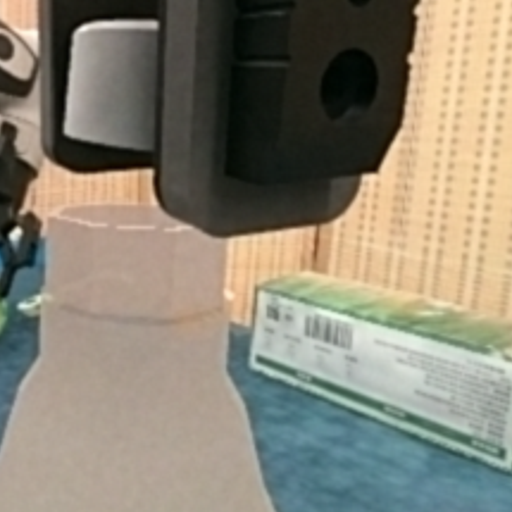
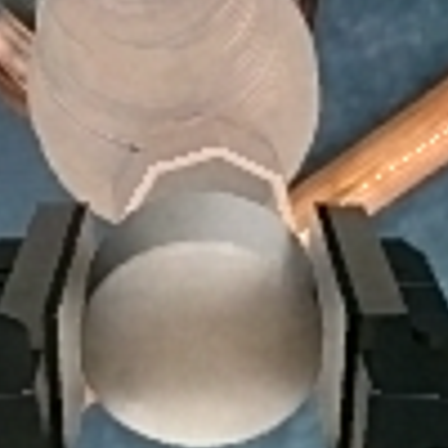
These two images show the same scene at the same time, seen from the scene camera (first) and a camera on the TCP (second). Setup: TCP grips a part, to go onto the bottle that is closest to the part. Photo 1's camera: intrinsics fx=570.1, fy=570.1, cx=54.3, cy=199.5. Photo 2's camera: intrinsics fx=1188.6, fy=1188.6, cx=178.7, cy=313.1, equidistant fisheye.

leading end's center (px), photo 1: (176, 143)
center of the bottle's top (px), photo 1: (135, 214)
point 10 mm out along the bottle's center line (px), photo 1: (138, 141)
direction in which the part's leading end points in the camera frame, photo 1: [-0.09, 0.98, 0.20]
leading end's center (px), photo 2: (201, 294)
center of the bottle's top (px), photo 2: (208, 230)
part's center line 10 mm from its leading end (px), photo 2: (201, 336)
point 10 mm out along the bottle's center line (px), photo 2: (216, 263)
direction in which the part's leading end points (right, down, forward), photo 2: [0.01, -0.53, 0.85]
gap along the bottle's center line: 10 mm
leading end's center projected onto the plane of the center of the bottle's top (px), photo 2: (194, 260)
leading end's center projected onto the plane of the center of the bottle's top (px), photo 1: (172, 215)
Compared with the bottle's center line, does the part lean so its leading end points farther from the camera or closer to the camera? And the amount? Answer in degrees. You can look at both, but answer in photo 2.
1° closer
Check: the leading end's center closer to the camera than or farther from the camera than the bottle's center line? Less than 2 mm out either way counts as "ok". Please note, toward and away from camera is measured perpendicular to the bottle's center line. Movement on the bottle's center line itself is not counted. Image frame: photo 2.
farther
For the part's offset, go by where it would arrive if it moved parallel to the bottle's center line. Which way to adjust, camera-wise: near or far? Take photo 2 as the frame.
Near.
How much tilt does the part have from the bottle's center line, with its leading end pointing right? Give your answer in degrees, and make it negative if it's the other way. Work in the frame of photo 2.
6
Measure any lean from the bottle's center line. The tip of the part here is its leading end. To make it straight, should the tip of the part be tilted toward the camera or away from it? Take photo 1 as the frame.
The tip should be tilted 3° toward the camera.
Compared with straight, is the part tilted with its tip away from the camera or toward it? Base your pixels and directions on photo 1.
It's tilted with its tip away from the camera.
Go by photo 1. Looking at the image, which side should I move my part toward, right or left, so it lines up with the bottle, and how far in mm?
Left, 5 mm
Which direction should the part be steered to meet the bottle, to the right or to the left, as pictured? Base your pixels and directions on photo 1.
It should be steered to the left.
